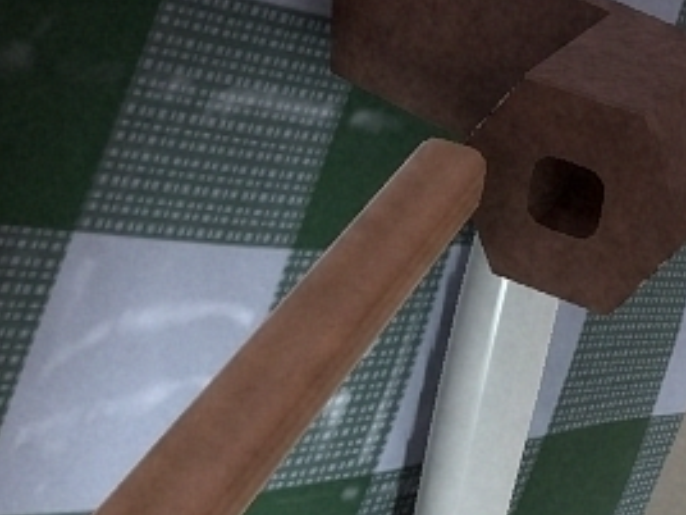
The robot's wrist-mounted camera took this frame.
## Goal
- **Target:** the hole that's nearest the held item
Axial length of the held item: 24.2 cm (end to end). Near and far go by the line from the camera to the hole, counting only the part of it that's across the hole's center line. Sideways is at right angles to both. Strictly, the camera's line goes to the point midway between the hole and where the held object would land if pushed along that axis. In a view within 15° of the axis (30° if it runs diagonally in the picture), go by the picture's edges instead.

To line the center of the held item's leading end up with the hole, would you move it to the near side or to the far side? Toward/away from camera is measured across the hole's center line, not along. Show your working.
Leading end at (453, 169), hole at (565, 197)
Gap along the axis ≈ 5.6 mm
Pushed straight in, it lands at (481, 148)
Its miss has a component of 34.0 px to the far side
Scale that way ≈ 9.8 px/mm
Offset = 34.0 / 9.8 = 3.5 mm
Answer: near side
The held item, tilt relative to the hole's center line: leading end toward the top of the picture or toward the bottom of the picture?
up
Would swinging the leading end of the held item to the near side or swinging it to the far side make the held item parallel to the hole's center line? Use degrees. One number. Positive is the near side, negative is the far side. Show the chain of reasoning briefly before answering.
Leading end at (453, 169)
50 mm back along its center line: (207, 469)
If it were straight, that would be at (109, 427)
The difference has a component of 47.4 px to the near side
At about 11.29 px/mm, that's 47.4 / 11.29 = 4.2 mm
Its tail end leans asin(4.2 / 50) = 5° that way, so its leading end points to the far side
Answer: 5
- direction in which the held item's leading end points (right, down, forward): [0.39, -0.30, 0.87]
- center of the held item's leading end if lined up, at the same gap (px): (538, 220)
